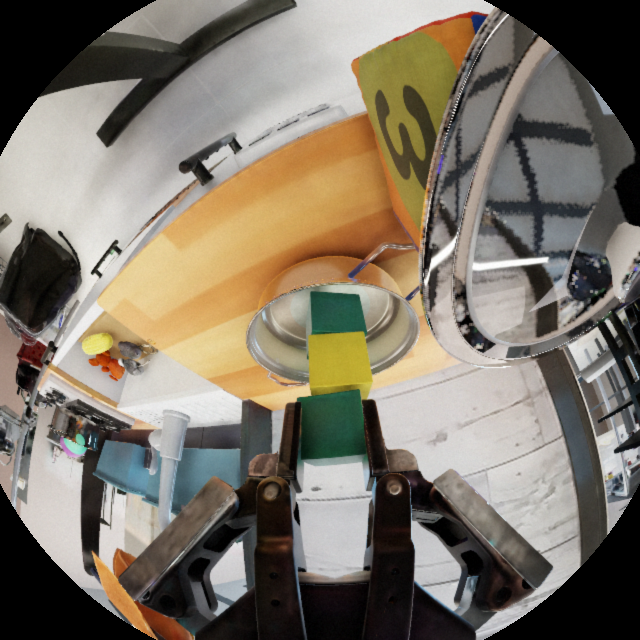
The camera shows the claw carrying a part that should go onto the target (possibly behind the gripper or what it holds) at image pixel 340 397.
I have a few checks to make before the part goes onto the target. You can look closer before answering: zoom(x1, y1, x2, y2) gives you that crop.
zoom(230, 340, 370, 480)
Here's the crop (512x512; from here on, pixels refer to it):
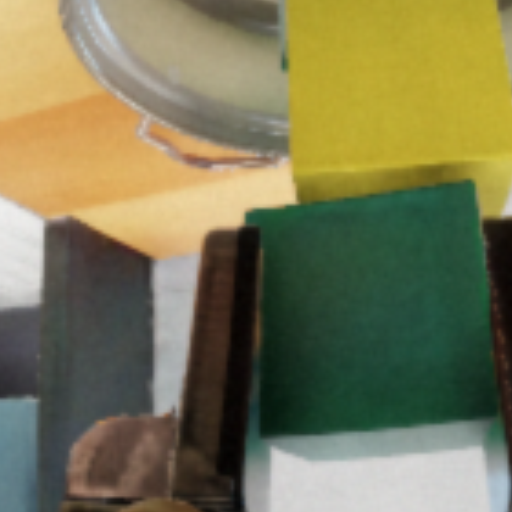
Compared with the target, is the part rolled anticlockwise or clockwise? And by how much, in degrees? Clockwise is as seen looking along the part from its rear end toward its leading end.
Anticlockwise, 11°
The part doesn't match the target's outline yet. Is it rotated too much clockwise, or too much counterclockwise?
It's rotated too much counterclockwise.
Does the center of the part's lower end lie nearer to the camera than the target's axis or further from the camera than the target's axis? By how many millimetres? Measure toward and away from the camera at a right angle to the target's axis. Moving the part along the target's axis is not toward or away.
Further, 0.3 mm
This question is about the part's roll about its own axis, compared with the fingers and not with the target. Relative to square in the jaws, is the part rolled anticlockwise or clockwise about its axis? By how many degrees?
Anticlockwise, 11°
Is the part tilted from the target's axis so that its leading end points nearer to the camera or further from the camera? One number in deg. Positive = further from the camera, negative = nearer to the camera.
1
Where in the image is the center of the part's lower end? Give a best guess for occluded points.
[378, 233]
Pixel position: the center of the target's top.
[405, 208]
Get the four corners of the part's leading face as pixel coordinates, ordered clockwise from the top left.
[241, 208], [474, 176], [494, 251], [303, 276]
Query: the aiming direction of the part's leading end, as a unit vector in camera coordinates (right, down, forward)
[-0.04, -0.76, 0.64]
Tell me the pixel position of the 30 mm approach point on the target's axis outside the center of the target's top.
[424, 424]
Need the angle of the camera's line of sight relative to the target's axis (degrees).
69°
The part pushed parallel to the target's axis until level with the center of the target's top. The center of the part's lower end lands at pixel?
[376, 212]
